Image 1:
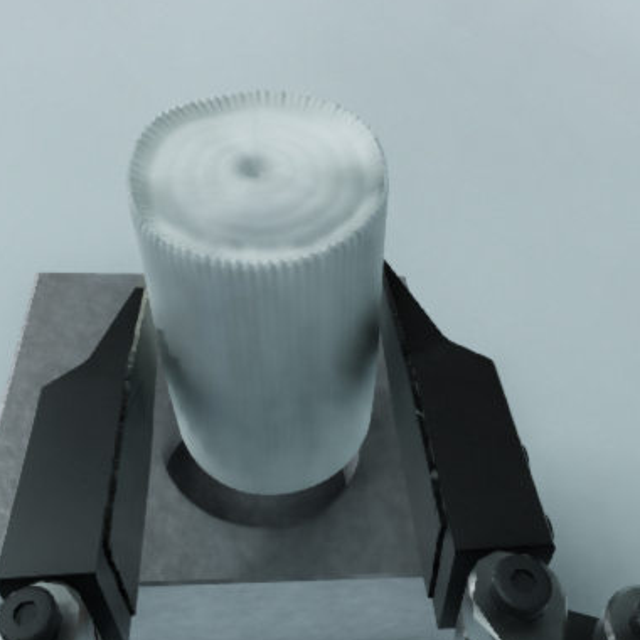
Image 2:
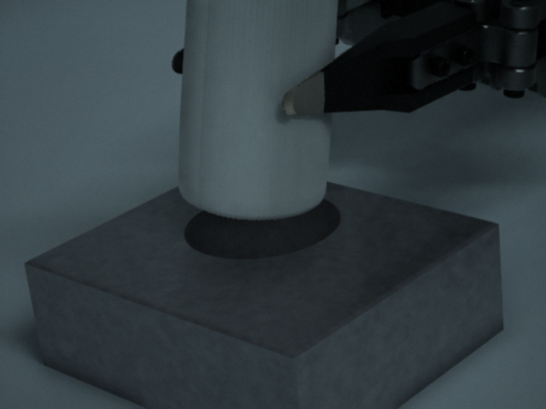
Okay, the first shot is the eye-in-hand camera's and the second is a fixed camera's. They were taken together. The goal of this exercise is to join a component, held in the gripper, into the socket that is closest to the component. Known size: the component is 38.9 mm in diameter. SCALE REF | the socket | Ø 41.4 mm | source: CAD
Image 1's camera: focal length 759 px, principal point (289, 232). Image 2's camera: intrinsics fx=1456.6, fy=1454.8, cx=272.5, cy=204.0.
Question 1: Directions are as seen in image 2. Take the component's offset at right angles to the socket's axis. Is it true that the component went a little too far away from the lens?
Yes

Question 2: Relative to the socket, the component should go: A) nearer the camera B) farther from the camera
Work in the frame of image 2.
A

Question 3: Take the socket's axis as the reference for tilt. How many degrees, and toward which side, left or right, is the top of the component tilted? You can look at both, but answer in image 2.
9 degrees, right

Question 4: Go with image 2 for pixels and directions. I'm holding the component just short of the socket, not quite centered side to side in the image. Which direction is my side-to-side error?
Leftward.

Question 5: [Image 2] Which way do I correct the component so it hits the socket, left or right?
right
